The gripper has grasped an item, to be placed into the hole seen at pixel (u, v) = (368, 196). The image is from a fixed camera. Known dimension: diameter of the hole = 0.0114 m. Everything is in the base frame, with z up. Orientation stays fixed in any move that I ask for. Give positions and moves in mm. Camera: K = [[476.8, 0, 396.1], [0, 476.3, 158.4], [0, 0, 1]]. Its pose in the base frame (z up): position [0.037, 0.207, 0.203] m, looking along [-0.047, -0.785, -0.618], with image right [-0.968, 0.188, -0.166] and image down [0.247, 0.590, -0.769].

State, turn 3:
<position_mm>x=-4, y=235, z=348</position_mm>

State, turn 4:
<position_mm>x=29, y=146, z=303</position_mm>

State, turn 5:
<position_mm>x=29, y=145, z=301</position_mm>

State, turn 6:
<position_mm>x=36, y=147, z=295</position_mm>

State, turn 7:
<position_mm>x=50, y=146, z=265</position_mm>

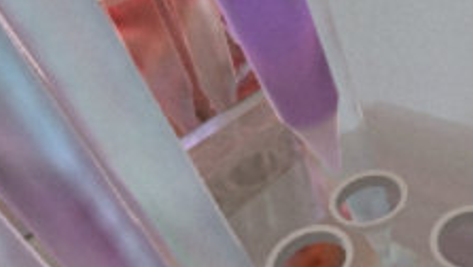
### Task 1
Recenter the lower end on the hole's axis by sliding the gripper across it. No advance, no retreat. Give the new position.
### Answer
x=46, y=153, z=265
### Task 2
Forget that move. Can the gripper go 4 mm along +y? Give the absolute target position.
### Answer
x=50, y=150, z=265
